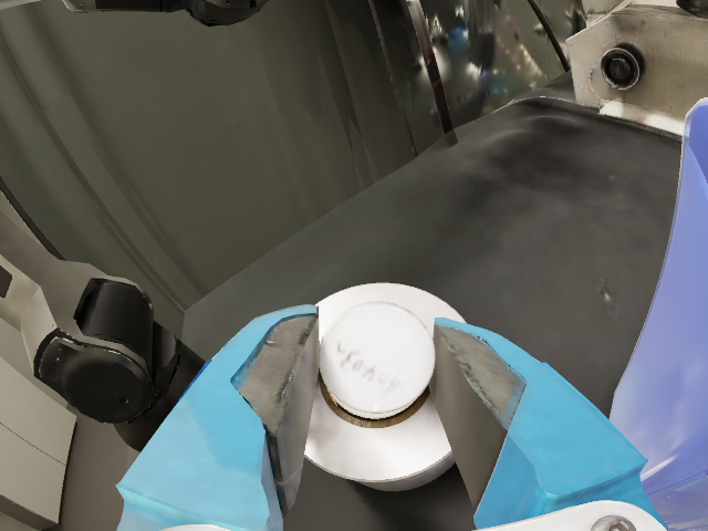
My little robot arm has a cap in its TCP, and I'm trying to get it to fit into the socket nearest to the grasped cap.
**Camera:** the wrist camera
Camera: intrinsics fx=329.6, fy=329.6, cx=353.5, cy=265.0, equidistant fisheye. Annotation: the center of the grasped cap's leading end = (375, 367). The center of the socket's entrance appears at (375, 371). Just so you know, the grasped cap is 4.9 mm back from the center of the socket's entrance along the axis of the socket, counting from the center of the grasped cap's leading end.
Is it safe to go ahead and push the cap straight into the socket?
Not yet. Swing the cap's rear end 4 degrees to the left and 12 degrees further from the camera, pivoting on its leading end. Then push it straight in.
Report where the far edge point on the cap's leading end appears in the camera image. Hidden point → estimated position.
(364, 319)
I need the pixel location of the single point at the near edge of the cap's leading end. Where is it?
(387, 417)
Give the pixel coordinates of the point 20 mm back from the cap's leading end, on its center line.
(376, 356)
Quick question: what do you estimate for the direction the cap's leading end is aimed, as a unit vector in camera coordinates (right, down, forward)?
[0.04, 0.46, 0.88]
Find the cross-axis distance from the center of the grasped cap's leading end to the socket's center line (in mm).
0.3 mm
